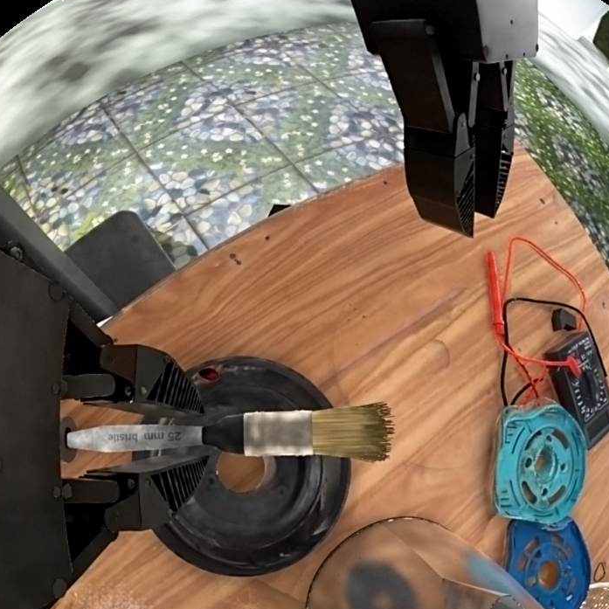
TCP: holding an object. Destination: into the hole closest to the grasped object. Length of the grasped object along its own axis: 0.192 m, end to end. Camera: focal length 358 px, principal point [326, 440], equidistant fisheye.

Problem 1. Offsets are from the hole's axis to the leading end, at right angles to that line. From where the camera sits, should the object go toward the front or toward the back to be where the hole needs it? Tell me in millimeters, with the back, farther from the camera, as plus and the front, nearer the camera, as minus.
+7 mm
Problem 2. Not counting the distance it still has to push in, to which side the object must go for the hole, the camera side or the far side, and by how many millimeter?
To the far side, 7 mm.
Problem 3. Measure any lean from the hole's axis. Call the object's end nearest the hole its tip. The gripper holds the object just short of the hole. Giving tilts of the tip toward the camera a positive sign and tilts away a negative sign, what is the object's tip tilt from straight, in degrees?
-14°
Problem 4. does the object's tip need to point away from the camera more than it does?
no
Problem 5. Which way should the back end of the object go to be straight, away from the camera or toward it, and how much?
Away from the camera, 14 degrees.
